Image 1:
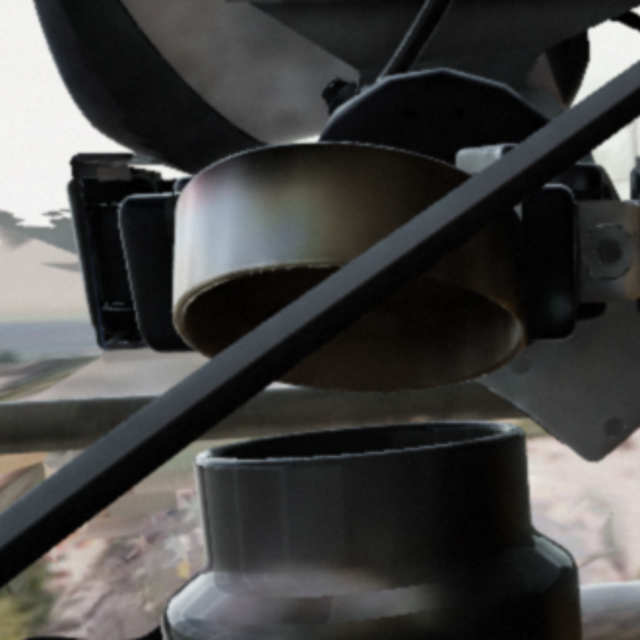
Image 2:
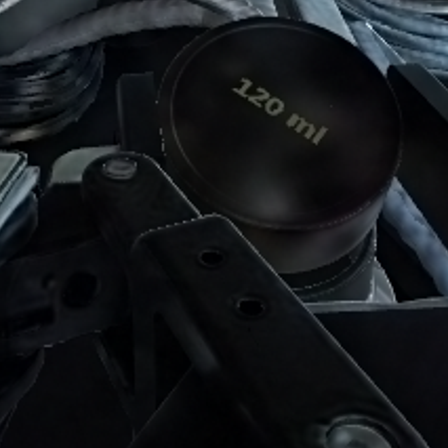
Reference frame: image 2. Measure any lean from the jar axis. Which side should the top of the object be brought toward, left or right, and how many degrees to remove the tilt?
Left, 5.1°
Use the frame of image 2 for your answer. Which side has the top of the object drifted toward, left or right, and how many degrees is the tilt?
Right, 5.1°
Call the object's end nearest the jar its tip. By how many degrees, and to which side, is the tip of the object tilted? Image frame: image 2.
5.1° to the left
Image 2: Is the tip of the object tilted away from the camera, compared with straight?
Yes
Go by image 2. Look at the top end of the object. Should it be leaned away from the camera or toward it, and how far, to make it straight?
Away from the camera, 21.5 degrees
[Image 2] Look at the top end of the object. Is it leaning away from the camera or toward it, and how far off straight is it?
Toward the camera, 21.5 degrees
